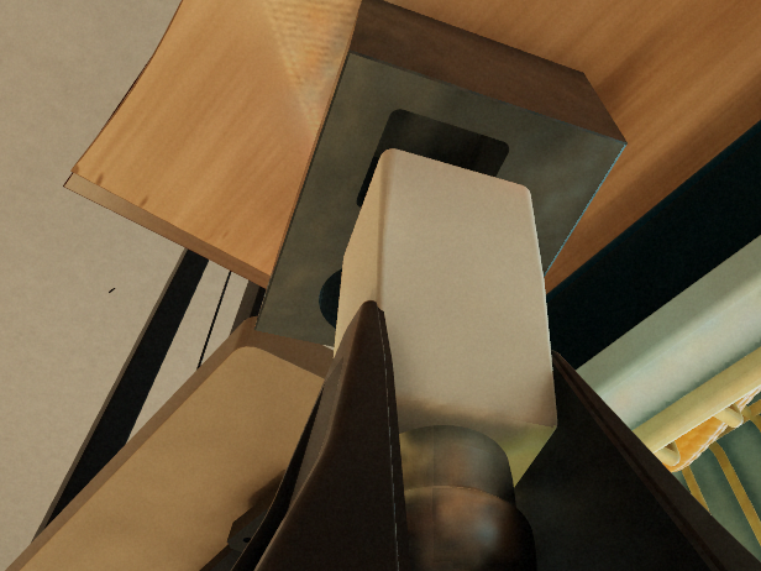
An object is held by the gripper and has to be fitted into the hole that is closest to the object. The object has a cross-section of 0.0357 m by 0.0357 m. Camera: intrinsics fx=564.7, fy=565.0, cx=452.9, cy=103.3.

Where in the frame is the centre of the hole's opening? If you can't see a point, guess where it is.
(431, 176)

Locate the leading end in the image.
(434, 224)

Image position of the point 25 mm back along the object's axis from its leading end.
(435, 307)

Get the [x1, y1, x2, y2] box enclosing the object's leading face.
[341, 143, 533, 294]

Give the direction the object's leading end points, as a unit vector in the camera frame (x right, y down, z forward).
[-0.04, -0.46, 0.89]

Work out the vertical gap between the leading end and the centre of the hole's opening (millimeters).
36.6

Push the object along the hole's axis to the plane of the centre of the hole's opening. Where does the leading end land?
(431, 143)

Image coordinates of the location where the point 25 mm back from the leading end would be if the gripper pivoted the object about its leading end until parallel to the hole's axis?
(438, 307)

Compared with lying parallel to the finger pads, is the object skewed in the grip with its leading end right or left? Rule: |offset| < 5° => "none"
none

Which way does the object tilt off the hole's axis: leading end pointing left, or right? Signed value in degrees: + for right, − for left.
1

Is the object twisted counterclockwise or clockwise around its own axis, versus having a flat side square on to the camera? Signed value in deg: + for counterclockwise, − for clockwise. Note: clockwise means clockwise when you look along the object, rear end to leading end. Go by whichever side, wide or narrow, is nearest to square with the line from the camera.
-20

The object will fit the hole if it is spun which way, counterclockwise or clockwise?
clockwise

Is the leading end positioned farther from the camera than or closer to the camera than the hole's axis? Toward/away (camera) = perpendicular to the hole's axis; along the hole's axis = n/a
closer

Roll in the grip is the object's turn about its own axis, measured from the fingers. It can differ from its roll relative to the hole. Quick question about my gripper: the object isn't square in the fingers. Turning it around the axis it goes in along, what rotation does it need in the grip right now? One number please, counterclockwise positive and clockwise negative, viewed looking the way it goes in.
-2°

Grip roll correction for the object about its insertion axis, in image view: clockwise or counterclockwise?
clockwise
